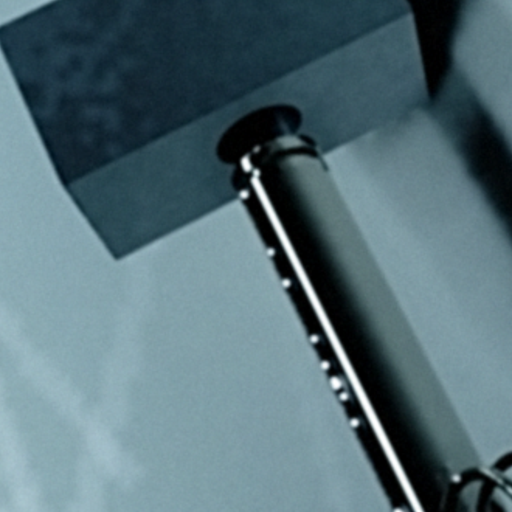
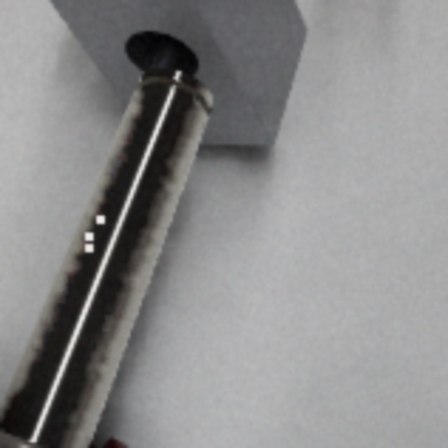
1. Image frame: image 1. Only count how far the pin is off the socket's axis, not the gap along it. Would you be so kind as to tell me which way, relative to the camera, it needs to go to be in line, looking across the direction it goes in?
Away from the camera
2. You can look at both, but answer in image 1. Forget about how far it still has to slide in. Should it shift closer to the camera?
No
